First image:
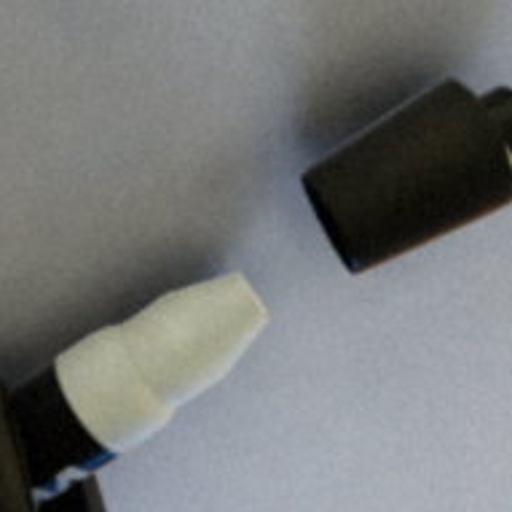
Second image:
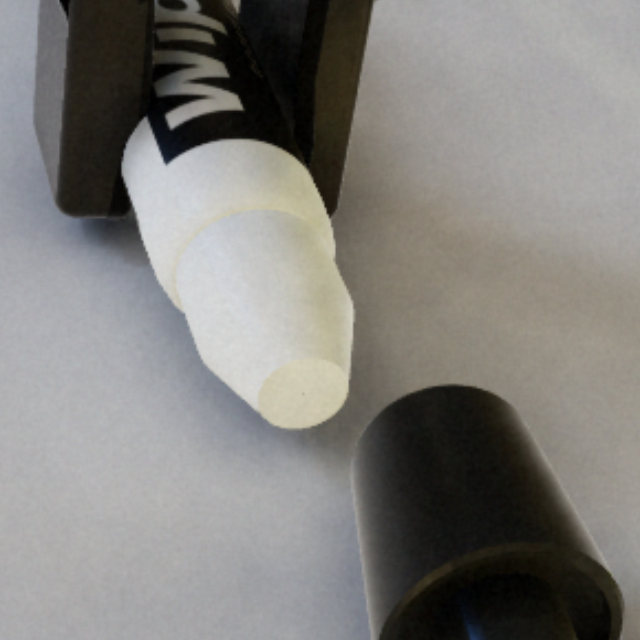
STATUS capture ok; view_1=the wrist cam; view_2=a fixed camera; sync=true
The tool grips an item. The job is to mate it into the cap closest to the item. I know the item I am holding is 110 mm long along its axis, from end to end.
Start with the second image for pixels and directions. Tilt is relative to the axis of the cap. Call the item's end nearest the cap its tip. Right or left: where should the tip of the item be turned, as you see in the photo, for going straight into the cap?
left

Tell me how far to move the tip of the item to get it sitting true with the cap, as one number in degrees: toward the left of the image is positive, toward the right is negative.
5°

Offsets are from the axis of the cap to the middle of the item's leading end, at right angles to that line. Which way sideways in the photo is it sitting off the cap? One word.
left

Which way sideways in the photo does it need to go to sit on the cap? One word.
right

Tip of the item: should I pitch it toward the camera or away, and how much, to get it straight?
Toward, 6°

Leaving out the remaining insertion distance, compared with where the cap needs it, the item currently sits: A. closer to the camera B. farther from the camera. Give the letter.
A

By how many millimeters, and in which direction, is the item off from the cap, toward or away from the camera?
1 mm toward the camera

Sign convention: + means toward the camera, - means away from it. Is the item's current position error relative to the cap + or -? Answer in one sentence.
The error is +.
